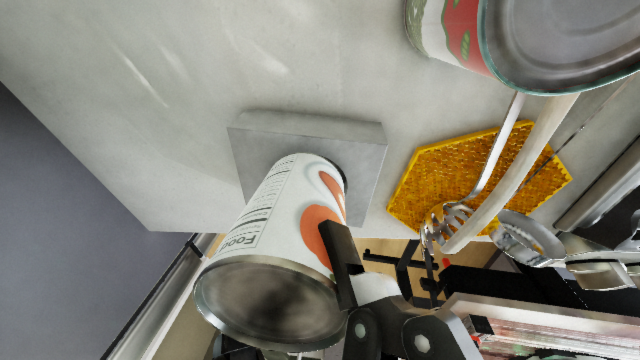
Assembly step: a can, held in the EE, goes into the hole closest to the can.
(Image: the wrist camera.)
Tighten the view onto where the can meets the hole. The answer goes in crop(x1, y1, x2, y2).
crop(110, 60, 410, 360)
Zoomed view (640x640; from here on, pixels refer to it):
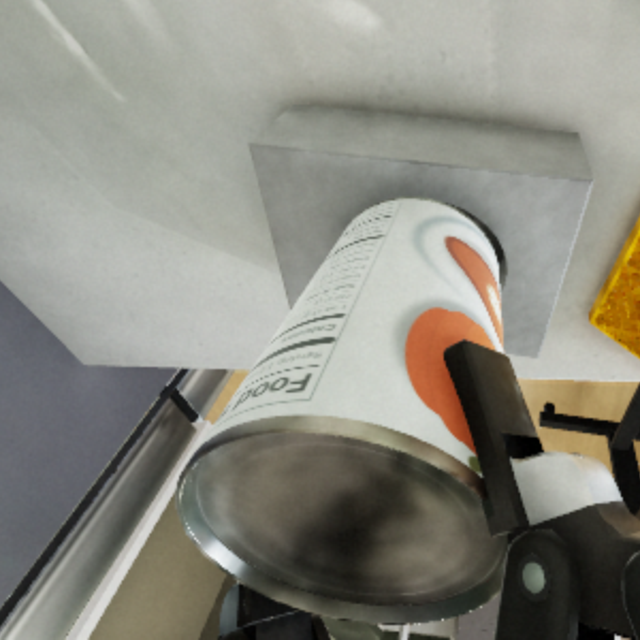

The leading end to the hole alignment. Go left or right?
right

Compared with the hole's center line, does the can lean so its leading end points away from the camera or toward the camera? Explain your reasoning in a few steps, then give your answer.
Leading end at (416, 273)
50 mm back along its center line: (396, 349)
If it were straight, that would be at (392, 365)
The difference has a component of 14.7 px toward the camera
At about 1.76 px/mm, that's 14.7 / 1.76 = 8.4 mm
Its tail end leans asin(8.4 / 50) = 10° that way, so its leading end points away from the camera
So: away

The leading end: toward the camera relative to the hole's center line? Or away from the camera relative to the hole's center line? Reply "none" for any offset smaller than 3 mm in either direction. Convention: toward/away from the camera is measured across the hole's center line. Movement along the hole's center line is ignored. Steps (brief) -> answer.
Leading end at (416, 273), hole at (426, 269)
Gap along the axis ≈ 15.0 mm
Pushed straight in, it lands at (422, 253)
Its miss has a component of 14.7 px toward the camera
Scale that way ≈ 1.58 px/mm
Offset = 14.7 / 1.58 = 9.3 mm
So: toward

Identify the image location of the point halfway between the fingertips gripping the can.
(365, 386)

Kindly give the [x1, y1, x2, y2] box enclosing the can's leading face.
[336, 195, 498, 338]

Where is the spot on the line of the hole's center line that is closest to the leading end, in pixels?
(421, 290)
